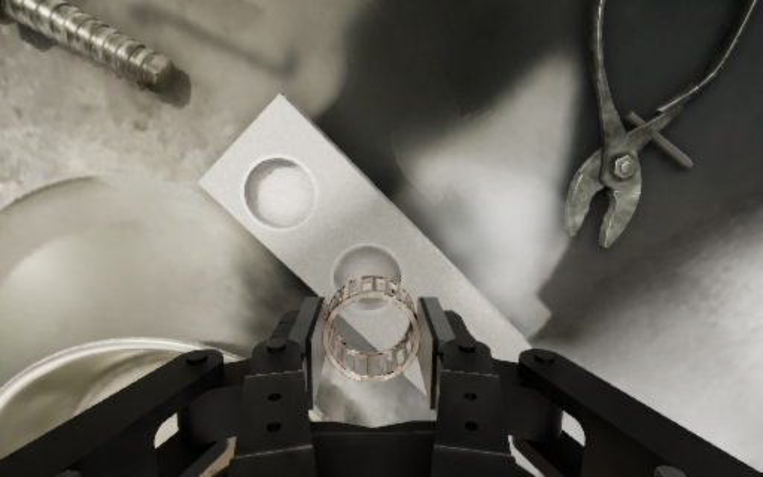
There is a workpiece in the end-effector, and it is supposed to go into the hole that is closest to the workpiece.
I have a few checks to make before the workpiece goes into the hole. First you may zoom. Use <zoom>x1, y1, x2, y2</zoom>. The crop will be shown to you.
<zoom>250, 170, 490, 410</zoom>
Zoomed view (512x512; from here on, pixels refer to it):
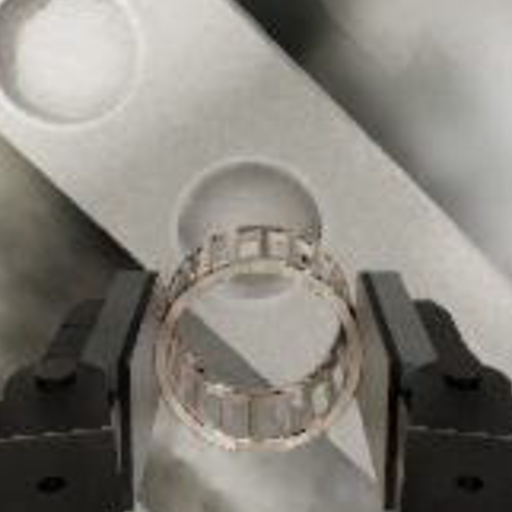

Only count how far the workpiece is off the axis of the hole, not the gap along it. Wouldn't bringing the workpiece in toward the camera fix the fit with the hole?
No

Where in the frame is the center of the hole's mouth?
(250, 232)

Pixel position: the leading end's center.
(258, 314)

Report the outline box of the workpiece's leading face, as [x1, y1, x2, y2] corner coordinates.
[164, 224, 351, 400]

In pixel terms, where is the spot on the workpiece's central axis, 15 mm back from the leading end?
(258, 351)

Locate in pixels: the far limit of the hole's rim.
(246, 299)

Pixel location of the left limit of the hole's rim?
(178, 228)

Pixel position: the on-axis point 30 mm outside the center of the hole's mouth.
(247, 271)

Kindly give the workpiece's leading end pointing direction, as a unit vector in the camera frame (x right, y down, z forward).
[-0.02, -0.22, 0.98]

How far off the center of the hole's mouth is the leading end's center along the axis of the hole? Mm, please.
Unclear from this far: probably 71 to 97 mm. A closer look would help.

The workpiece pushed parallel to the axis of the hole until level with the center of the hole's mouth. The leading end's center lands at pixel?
(263, 193)
